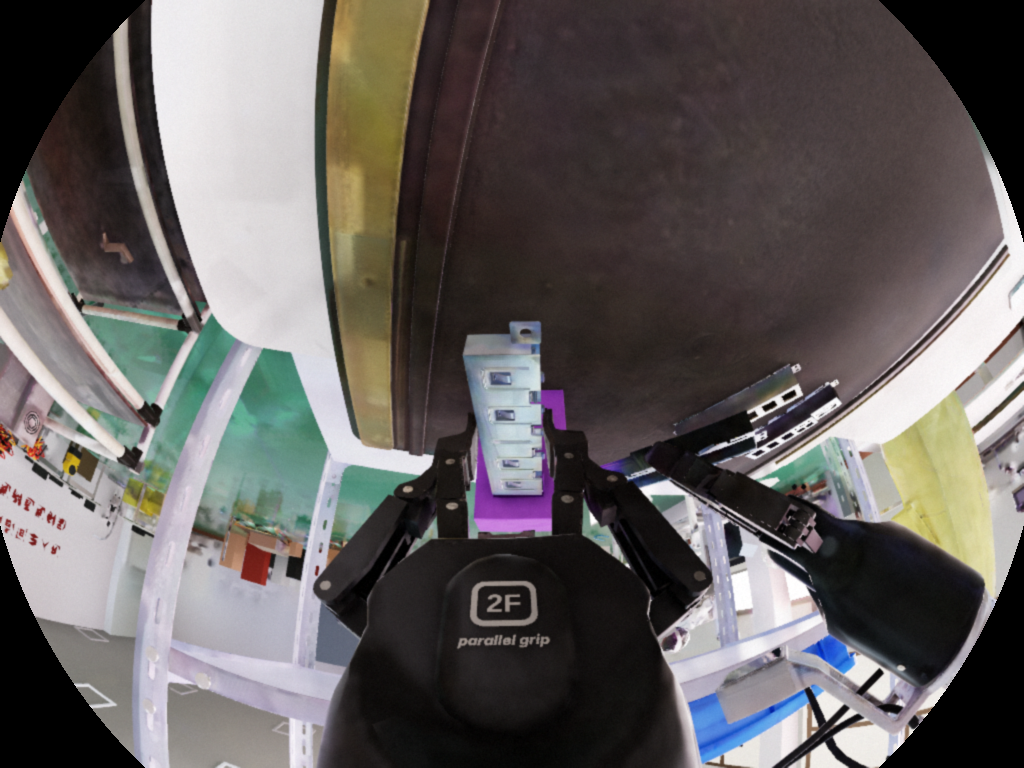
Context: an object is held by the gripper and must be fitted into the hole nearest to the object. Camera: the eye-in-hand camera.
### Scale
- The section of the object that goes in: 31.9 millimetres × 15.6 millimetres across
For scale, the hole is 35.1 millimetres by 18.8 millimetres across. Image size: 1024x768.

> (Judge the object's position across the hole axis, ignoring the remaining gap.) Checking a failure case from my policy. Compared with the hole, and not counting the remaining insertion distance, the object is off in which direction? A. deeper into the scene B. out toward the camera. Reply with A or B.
B
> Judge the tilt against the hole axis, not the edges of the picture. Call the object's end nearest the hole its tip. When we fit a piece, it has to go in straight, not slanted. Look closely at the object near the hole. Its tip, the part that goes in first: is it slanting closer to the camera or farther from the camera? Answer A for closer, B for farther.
A
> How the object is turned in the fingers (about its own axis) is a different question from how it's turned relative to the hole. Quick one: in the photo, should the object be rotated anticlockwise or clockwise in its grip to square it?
It should be rotated anticlockwise in its grip.
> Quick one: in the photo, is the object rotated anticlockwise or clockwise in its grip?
It's rotated clockwise in its grip.
